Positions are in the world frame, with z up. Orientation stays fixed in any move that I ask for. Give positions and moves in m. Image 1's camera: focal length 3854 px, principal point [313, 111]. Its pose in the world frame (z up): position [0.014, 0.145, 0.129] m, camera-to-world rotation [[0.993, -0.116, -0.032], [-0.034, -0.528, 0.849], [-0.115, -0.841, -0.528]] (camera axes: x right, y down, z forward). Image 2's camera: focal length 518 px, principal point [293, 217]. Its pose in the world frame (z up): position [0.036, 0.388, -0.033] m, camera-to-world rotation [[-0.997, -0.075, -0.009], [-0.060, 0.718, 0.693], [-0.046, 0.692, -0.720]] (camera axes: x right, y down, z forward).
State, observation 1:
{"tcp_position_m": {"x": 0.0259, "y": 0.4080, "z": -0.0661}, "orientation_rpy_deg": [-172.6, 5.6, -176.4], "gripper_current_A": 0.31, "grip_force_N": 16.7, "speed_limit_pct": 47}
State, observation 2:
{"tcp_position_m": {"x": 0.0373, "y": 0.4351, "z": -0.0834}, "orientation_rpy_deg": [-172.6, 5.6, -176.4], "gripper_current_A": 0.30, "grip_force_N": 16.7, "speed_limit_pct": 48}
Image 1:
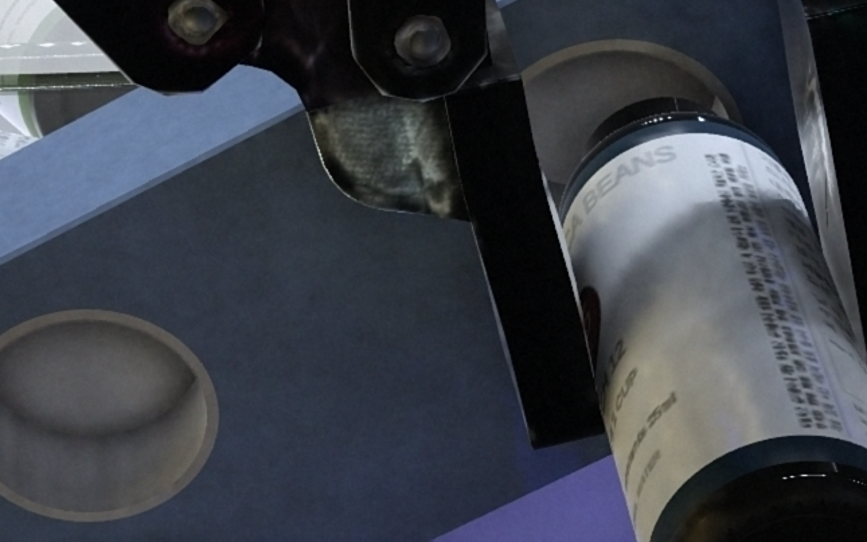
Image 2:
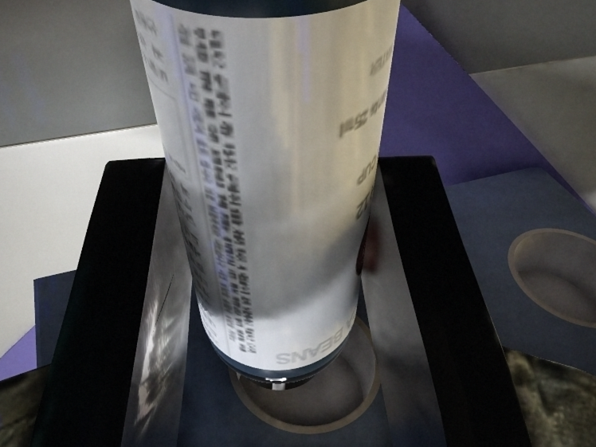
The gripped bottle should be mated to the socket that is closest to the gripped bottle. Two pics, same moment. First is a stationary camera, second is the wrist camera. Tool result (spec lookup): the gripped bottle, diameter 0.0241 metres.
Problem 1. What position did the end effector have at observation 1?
{"x": 0.0259, "y": 0.4080, "z": -0.0661}
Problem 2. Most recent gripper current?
0.30 A
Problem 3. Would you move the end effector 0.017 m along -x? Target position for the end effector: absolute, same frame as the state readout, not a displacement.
{"x": 0.0203, "y": 0.4351, "z": -0.0834}
